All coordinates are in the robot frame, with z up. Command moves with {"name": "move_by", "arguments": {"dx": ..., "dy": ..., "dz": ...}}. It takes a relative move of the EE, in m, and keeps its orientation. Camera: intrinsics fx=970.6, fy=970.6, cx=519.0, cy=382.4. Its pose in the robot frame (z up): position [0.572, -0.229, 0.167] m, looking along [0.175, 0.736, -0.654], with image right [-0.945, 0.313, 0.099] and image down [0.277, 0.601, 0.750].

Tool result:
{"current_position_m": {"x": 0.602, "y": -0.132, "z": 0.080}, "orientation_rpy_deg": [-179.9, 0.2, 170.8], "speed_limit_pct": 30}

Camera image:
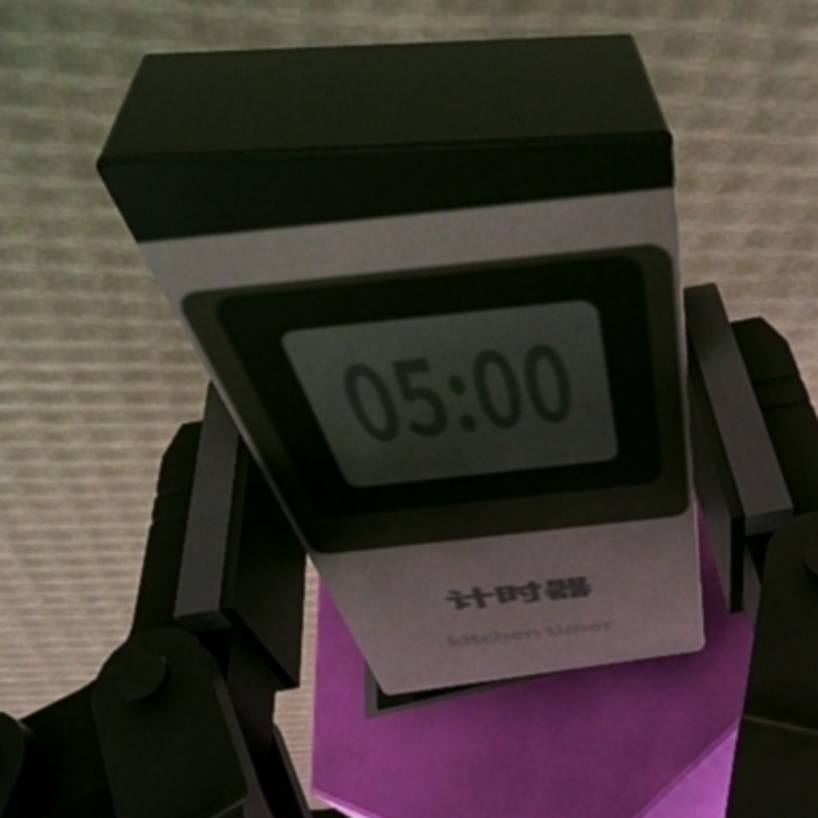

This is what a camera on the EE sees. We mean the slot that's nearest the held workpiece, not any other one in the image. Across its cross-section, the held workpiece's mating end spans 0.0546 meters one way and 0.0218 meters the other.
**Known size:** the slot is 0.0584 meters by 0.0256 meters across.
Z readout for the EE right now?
0.080

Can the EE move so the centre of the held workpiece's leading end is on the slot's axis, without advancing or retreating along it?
{"name": "move_by", "arguments": {"dx": 0.005, "dy": 0.000, "dz": -0.007}}
